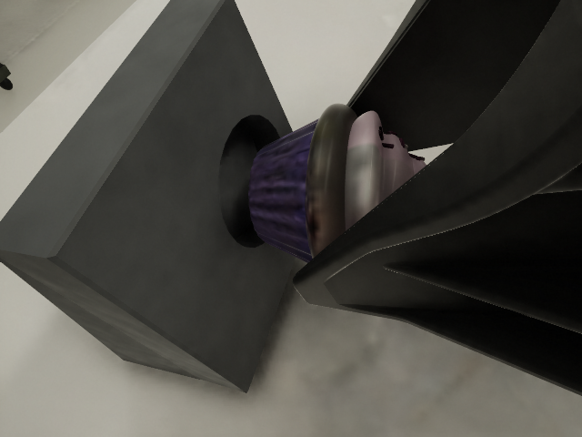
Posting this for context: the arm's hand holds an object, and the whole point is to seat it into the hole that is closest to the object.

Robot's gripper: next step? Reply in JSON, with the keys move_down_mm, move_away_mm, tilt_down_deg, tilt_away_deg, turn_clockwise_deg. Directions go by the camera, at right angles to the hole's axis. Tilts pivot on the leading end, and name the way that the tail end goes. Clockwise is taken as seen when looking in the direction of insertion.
{"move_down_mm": -3.7, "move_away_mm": -0.6, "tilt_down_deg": 3, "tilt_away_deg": -10, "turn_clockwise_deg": 0}
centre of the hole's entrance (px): x=257, y=182
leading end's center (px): x=264, y=194
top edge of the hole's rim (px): x=260, y=115
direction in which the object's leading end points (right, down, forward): [-0.96, -0.01, 0.29]
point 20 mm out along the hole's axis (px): x=316, y=185
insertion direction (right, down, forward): [-0.89, -0.08, 0.44]
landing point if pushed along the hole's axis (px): x=257, y=194
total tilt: 10 degrees
